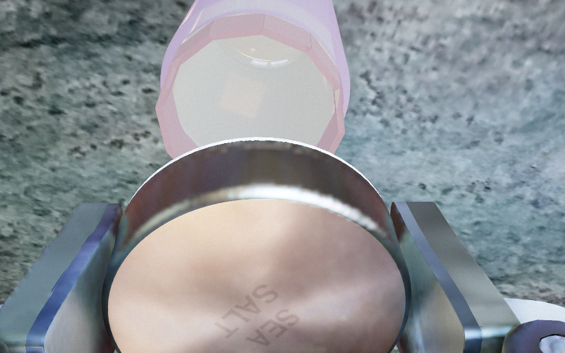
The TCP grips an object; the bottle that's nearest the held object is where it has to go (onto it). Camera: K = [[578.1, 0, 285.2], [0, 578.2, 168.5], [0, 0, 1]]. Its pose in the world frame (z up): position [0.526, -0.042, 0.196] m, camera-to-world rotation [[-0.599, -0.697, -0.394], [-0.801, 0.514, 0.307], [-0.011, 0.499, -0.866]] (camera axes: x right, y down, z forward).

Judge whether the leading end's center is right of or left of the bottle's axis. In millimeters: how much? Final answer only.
right, 4.0 mm
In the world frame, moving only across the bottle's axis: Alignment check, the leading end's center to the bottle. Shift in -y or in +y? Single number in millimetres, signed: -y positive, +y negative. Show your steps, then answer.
Move right ≈ -4.0 mm, along [-0.69, -0.72, 0.00]
Move away from the camera ≈ -8.7 mm, along [-0.72, 0.69, 0.00]
y: -4.0 × -0.72 + -8.7 × 0.69 = -3.1 mm
Answer: 3.1
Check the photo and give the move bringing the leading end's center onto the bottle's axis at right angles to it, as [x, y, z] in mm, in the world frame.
[9.0, -3.2, 0.0]
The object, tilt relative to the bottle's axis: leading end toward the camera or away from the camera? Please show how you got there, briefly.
If it were straight, the object would be seen about 39° from end-on
It's seen about 41° from end-on
Its tail end leans 41 - 39 = 2° away from the camera, so its leading end points toward the camera
Answer: toward
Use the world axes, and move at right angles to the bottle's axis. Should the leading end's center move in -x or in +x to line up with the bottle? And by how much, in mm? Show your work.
Move right ≈ -4.0 mm, along [-0.69, -0.72, 0.00]
Move away from the camera ≈ -8.7 mm, along [-0.72, 0.69, 0.00]
x: -4.0 × -0.69 + -8.7 × -0.72 = 9.0 mm
Answer: +x, 9.0 mm
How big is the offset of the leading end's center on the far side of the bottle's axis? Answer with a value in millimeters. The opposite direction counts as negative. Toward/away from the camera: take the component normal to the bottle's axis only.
8.7
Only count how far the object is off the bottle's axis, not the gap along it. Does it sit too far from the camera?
Yes.
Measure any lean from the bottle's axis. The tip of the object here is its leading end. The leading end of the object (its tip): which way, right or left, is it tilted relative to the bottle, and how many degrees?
Left, 4°
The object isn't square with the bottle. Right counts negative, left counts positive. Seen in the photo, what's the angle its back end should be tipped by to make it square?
4°
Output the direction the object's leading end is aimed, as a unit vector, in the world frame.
[0.08, 0.03, -1.00]
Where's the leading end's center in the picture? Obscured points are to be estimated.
(257, 255)
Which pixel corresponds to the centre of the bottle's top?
(250, 120)
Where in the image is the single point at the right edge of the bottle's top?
(344, 131)
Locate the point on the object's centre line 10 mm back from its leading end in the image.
(258, 299)
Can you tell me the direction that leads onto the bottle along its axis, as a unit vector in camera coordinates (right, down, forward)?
[0.01, -0.50, 0.87]
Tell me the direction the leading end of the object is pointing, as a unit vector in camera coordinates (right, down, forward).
[-0.06, -0.53, 0.84]
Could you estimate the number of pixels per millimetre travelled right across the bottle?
4.9
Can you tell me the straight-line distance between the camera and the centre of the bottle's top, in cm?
11.8 cm
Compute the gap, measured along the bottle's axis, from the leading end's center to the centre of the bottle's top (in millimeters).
32.1 mm
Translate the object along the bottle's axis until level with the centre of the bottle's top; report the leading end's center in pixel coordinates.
(265, 159)
